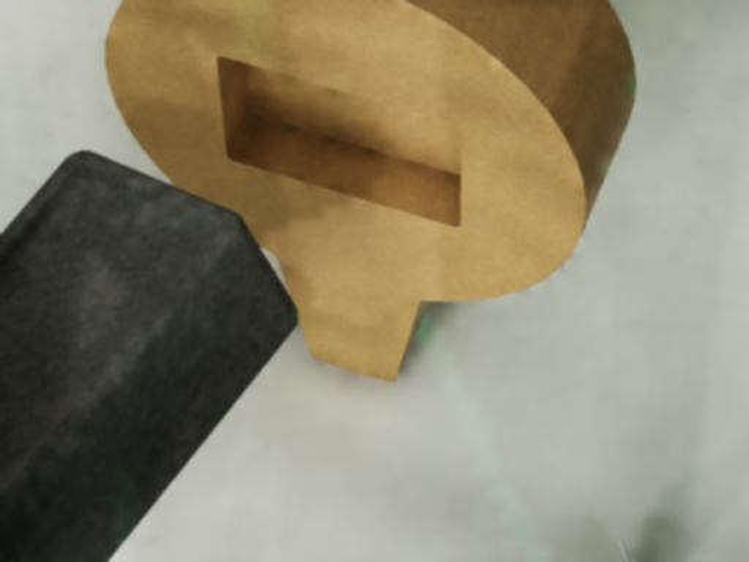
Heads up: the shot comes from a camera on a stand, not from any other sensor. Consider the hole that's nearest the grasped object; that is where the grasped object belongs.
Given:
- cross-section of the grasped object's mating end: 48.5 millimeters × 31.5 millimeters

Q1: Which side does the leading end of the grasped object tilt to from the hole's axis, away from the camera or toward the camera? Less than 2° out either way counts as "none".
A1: Toward
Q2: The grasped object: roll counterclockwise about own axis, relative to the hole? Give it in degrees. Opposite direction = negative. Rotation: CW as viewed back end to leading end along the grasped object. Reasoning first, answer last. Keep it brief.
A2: Across its leading end, its midline runs from (114, 193) to (274, 262)
Matched to the hole, that would run from (103, 172) to (284, 284)
So it's rolled about 19° counterclockwise
Answer: 19
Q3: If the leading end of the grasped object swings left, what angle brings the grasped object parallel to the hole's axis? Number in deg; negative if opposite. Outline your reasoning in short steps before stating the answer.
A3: Leading end at (192, 227)
50 mm back along its center line: (32, 420)
If it were straight, that would be at (88, 432)
The difference has a component of 56.6 px left
At about 5.32 px/mm, that's 56.6 / 5.32 = 10.6 mm
Its back end leans asin(10.6 / 50) = 12° that way, so its leading end points right
Answer: 12
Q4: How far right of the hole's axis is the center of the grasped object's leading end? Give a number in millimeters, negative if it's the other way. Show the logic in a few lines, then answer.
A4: Leading end at (192, 227), hole at (340, 143)
Gap along the axis ≈ 31.1 mm
Pushed straight in, it lands at (252, 109)
Its miss has a component of 93.5 px left
Scale that way ≈ 4.97 px/mm
Offset = 93.5 / 4.97 = 18.8 mm
Answer: -18.8
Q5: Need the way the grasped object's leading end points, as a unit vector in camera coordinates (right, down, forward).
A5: [0.59, -0.74, 0.33]
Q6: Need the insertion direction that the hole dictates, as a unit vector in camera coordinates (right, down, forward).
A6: [0.36, -0.78, 0.52]
